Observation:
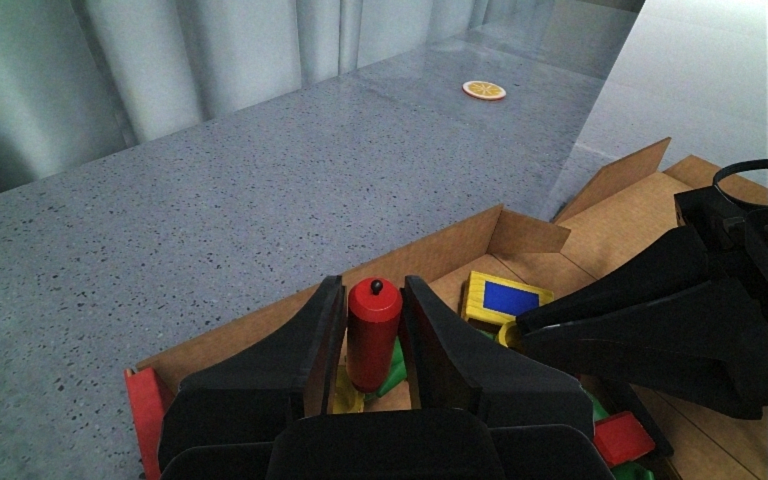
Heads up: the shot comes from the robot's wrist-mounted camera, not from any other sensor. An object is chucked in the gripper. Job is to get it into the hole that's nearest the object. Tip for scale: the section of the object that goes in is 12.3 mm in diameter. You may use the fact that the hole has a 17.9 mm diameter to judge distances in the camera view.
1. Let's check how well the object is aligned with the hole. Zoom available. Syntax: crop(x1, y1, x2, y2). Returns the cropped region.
crop(260, 280, 460, 480)
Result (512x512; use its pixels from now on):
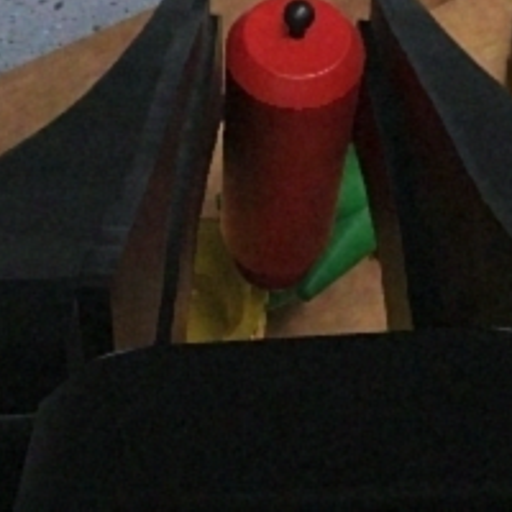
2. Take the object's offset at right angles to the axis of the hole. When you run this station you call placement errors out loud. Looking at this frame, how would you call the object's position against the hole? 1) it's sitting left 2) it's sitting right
2
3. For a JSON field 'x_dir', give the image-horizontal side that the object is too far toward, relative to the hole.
right
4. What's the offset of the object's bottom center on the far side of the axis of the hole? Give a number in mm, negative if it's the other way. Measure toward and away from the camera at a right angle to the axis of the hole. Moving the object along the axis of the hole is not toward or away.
3.2
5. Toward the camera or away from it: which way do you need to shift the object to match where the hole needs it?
Toward
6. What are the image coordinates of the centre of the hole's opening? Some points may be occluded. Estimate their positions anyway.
(188, 289)
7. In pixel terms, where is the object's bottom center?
(273, 255)
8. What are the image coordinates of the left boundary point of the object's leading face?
(232, 254)
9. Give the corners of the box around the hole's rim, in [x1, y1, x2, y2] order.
[125, 231, 250, 353]
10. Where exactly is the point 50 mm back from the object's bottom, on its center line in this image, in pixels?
(295, 49)
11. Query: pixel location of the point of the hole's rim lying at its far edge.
(193, 230)
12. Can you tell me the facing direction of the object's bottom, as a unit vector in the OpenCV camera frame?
[-0.08, 0.73, 0.68]
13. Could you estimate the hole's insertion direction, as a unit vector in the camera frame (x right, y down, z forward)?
[-0.09, 0.73, 0.68]
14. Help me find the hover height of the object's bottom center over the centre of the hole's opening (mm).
5.1 mm
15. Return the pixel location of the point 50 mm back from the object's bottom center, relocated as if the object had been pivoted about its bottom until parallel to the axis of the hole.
(297, 51)
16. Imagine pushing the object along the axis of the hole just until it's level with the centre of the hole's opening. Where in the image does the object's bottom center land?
(271, 270)
